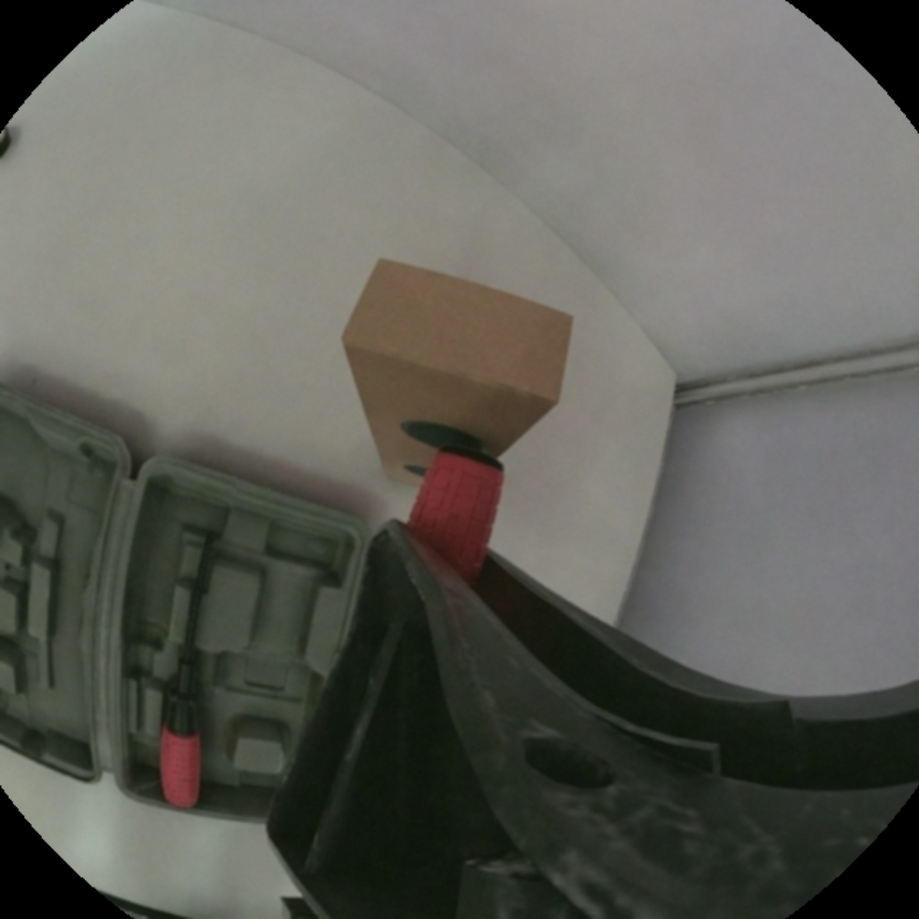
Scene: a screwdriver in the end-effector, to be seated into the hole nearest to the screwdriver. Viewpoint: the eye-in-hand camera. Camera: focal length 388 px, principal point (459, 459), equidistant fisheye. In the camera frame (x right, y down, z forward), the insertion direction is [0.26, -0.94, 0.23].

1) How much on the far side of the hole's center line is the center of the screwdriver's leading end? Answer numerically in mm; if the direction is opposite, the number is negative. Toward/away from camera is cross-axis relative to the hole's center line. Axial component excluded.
-7.1
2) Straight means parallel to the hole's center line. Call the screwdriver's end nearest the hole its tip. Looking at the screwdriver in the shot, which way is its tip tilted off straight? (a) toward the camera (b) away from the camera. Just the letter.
a
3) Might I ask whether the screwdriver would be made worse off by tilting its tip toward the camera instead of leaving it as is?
Yes
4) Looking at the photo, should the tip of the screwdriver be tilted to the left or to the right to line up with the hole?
To the left.
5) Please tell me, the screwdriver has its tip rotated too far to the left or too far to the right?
Too far to the right.
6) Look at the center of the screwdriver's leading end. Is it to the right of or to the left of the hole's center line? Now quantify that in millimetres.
8.6 mm right
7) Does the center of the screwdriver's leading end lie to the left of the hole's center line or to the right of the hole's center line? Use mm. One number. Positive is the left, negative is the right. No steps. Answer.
-8.6
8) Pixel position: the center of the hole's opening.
(444, 439)
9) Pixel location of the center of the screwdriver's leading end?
(474, 451)
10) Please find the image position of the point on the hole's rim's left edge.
(406, 428)
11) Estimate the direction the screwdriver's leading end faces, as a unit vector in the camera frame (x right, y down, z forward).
[0.31, -0.94, 0.11]
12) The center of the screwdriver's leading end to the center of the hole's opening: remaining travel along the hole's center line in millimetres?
2.9 mm
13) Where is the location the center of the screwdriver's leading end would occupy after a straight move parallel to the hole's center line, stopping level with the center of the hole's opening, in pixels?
(477, 440)
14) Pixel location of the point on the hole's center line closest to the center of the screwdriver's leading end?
(441, 448)
